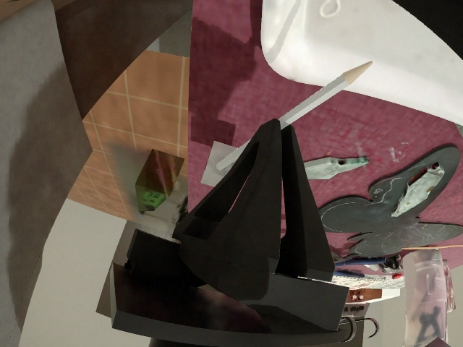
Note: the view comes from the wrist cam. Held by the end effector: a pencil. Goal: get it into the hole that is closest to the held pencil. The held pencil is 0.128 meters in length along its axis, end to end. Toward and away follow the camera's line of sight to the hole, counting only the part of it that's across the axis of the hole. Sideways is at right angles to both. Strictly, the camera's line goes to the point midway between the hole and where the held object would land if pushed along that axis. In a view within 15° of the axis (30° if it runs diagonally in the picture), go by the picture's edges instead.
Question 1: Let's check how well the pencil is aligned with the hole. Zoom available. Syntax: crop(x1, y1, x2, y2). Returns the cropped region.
crop(170, 120, 270, 220)
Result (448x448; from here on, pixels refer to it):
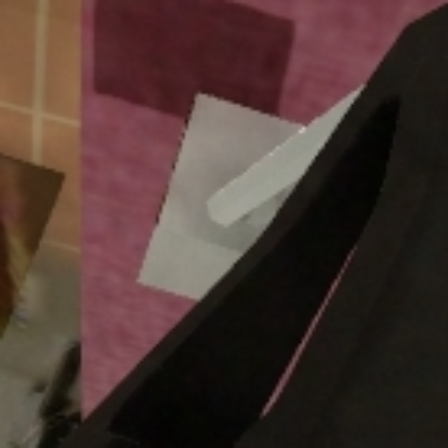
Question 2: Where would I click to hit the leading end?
x=222, y=209
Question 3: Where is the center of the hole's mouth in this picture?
x=250, y=198
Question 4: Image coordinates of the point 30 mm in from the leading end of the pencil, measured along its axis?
x=319, y=140
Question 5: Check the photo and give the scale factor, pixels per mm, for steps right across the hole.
5.6
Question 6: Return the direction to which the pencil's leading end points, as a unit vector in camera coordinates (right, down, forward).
[-0.51, 0.31, 0.80]
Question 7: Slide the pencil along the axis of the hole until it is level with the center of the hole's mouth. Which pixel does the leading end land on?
x=214, y=224
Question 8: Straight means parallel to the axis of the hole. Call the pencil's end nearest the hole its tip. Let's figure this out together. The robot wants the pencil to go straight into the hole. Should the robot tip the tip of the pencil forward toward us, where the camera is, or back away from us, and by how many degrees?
Back away from us, 9 degrees.
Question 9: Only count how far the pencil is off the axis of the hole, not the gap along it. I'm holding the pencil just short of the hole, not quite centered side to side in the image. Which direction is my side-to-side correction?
Rightward.
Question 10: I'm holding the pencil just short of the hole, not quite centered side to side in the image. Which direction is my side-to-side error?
Leftward.
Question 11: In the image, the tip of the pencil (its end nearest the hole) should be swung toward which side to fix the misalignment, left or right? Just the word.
right
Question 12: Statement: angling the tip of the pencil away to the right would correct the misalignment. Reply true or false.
true
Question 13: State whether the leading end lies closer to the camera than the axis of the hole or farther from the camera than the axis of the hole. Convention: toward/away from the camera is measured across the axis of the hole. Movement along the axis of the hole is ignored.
closer
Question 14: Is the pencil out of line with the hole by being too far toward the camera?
Yes
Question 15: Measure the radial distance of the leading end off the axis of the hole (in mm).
8 mm
